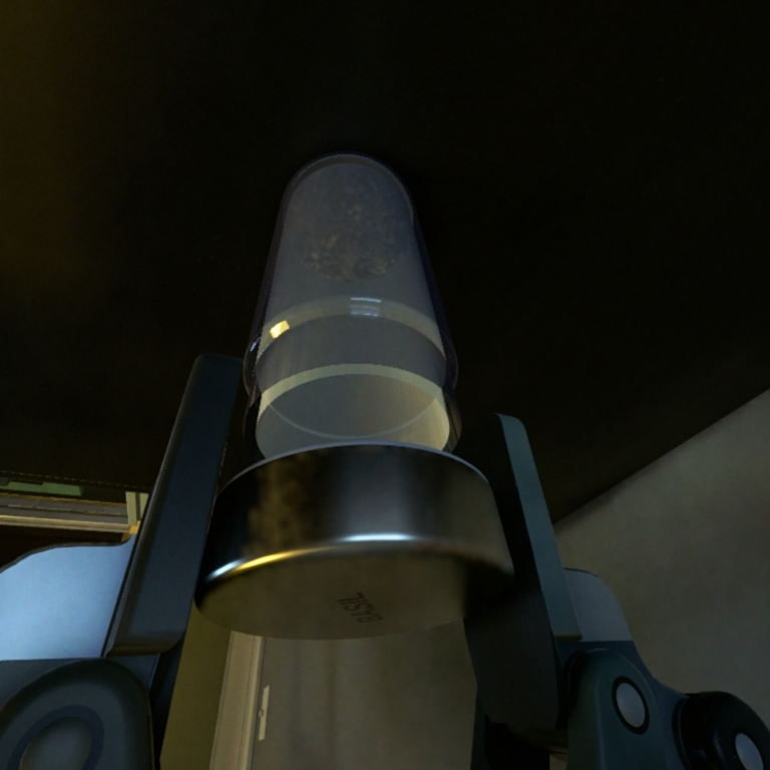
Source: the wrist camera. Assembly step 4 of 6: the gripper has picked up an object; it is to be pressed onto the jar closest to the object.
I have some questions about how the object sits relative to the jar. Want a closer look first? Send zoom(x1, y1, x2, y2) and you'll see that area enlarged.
zoom(60, 220, 530, 690)
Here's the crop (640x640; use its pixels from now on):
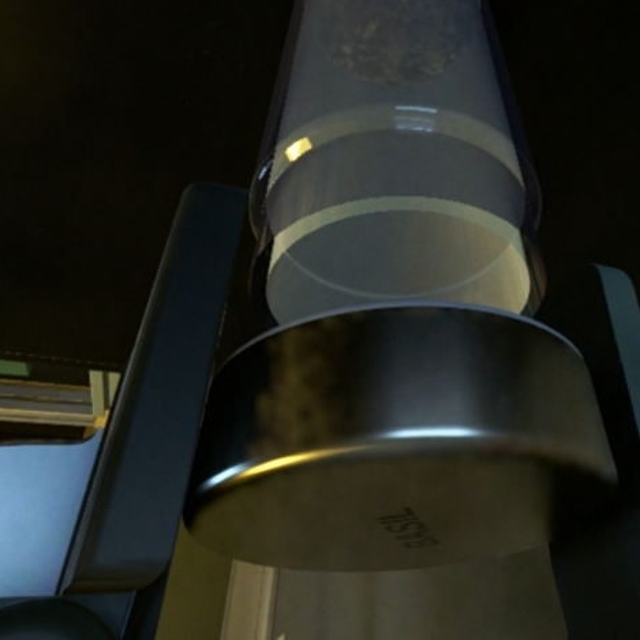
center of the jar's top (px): (399, 234)
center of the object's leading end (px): (404, 403)
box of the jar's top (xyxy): [251, 119, 537, 312]
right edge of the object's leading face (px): (582, 392)
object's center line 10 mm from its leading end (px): (407, 490)
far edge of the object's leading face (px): (405, 466)
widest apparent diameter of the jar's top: 286 px
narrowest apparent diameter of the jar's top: 192 px
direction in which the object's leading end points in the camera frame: [-0.08, -0.74, 0.67]
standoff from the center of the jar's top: 25.6 mm
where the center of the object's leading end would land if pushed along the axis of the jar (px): (399, 244)
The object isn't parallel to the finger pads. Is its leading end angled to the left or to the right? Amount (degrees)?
right, 0.3°
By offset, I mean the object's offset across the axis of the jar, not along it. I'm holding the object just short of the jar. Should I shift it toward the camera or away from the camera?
I should shift it toward the camera.
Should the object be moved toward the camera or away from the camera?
toward the camera
